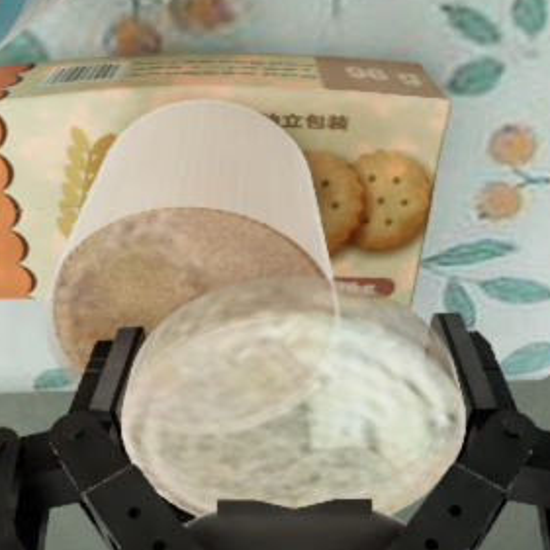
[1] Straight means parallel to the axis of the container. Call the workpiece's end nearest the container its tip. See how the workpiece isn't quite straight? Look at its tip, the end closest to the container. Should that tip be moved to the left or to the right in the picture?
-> Left
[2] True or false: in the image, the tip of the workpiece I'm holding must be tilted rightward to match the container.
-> False
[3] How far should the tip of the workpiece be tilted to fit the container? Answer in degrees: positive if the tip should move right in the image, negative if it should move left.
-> -3°
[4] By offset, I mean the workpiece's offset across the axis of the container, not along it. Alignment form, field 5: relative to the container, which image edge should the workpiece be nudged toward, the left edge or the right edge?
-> Left edge
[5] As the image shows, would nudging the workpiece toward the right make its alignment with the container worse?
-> Yes
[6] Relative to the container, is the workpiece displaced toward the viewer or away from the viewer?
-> Away from the viewer
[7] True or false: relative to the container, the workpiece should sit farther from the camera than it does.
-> False
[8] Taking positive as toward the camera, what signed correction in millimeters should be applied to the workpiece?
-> +7.3 mm
